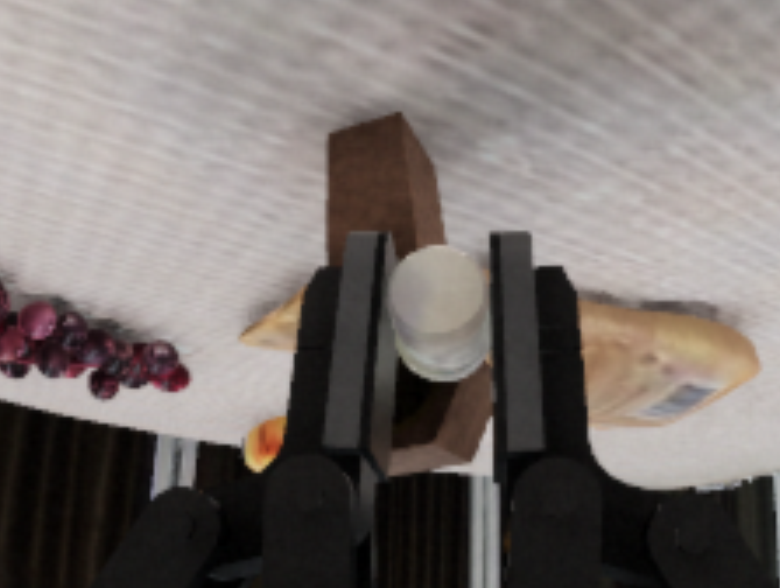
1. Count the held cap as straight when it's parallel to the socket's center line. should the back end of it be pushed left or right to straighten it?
left
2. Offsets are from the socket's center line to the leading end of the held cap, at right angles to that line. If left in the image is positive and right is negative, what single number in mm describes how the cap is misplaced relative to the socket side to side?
-14 mm
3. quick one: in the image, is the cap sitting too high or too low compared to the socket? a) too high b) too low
a
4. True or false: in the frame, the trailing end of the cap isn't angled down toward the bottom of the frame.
True
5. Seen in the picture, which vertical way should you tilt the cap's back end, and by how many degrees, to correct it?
Down, 4°
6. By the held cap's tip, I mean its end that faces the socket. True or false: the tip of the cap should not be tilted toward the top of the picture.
False
